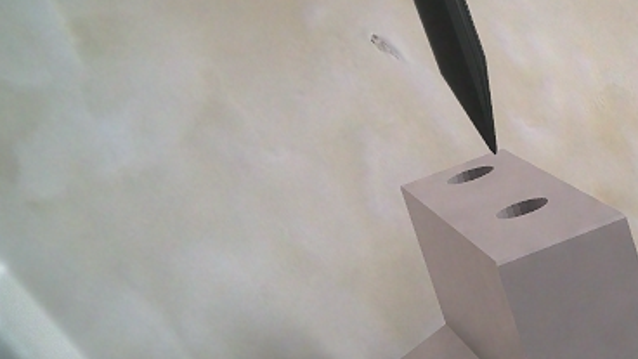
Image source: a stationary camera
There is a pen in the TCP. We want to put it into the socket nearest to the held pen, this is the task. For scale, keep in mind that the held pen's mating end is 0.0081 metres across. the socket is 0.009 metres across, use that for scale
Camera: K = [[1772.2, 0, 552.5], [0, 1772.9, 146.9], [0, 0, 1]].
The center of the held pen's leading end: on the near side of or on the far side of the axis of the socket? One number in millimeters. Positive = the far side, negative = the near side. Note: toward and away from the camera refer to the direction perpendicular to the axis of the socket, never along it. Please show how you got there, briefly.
Leading end at [495, 155], socket at [521, 208]
Gap along the axis ≈ 7.8 mm
Pushed straight in, it lands at [509, 198]
Its miss has a component of 13.4 px to the far side
Scale that way ≈ 1.44 px/mm
Offset = 13.4 / 1.44 = 9.3 mm
Answer: 9.3
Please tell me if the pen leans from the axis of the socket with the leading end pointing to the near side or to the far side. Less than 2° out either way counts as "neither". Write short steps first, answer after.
Leading end at [495, 155]
20 mm back along its center line: [454, 42]
If it were straight, that would be at [459, 41]
The difference has a component of 1.2 px to the far side
At about 0.87 px/mm, that's 1.2 / 0.87 = 1.4 mm
Its tail end leans asin(1.4 / 20) = 4° that way, so its leading end points to the near side
Answer: Near side
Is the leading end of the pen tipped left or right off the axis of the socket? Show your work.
Leading end at [495, 155]
20 mm back along its center line: [454, 42]
If it were straight, that would be at [459, 41]
The difference has a component of 4.6 px left
At about 6.07 px/mm, that's 4.6 / 6.07 = 0.8 mm
Its tail end leans asin(0.8 / 20) = 2° that way, so its leading end points right
Answer: Right
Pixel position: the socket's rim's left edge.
[495, 216]
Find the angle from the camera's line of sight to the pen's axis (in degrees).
82°
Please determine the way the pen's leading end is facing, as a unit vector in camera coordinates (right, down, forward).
[0.33, 0.93, 0.15]
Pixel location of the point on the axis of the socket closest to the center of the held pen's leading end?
[507, 163]
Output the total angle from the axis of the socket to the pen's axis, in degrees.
4°
